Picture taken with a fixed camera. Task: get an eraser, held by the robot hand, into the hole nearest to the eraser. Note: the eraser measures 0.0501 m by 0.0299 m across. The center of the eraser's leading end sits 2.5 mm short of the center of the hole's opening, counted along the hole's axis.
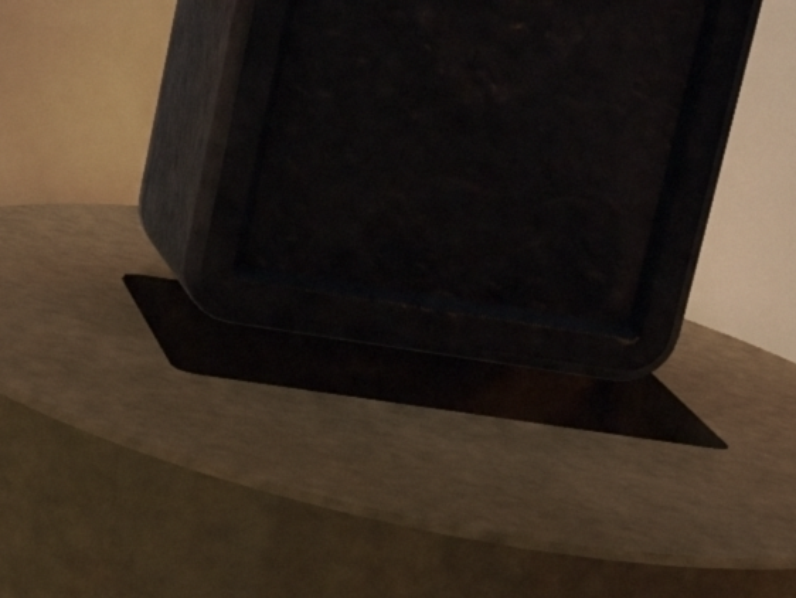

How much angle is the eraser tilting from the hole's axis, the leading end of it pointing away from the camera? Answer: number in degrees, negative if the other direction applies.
-1.1

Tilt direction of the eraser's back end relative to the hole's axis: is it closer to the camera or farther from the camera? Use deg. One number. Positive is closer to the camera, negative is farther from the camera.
-1.1

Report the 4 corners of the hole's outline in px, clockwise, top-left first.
(116, 270), (625, 347), (734, 451), (174, 371)

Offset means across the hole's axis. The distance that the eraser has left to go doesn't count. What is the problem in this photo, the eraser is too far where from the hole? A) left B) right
A

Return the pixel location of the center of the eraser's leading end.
(391, 316)

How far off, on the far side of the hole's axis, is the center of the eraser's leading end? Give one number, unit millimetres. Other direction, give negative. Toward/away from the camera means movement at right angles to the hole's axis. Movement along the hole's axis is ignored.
4

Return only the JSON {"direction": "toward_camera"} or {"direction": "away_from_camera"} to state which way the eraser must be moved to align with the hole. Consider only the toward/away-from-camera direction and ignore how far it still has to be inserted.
{"direction": "toward_camera"}

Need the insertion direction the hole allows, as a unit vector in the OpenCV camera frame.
[-0.20, 0.93, 0.31]

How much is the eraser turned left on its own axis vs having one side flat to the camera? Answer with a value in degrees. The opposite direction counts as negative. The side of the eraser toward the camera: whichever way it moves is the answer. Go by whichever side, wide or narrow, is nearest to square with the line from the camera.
-16.7

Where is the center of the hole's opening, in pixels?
(416, 358)

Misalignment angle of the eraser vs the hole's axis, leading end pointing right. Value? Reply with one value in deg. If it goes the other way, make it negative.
0.1

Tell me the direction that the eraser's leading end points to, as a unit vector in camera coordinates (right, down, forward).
[-0.20, 0.94, 0.29]

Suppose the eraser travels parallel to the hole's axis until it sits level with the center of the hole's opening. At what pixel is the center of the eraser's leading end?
(386, 340)

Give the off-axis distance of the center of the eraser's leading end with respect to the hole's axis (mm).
6 mm
